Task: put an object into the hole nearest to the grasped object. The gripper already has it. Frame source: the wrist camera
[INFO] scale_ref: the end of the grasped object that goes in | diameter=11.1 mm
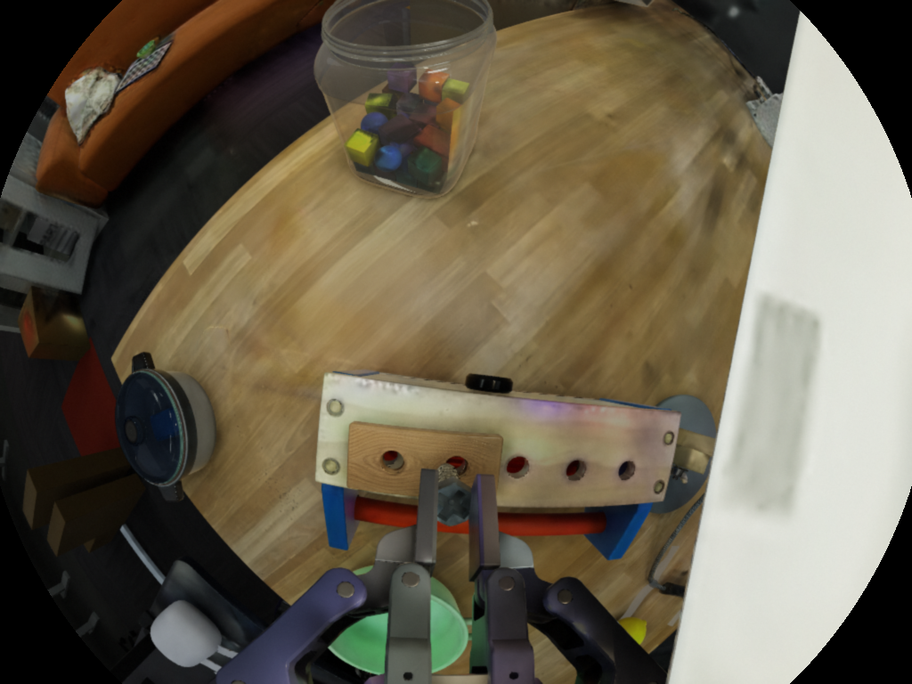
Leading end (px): (445, 469)
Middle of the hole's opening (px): (456, 467)
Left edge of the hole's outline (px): (444, 469)
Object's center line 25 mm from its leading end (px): (448, 485)
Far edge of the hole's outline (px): (458, 478)
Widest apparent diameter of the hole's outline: 24 px
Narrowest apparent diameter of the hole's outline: 22 px
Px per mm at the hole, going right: 1.8
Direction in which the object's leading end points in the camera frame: [-0.08, 0.08, 0.99]
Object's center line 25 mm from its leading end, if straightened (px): (447, 485)
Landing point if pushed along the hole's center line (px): (445, 466)
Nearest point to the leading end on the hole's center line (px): (457, 470)
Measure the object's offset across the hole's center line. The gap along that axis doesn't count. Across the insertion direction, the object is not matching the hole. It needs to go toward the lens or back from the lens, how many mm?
Back from the lens, 1.7 mm.
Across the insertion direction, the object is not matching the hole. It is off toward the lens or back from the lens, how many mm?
Toward the lens, 1.7 mm.
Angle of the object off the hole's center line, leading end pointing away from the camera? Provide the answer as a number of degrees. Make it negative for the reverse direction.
1
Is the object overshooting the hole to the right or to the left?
left
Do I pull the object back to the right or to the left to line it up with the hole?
right
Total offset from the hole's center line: 0.0063 m
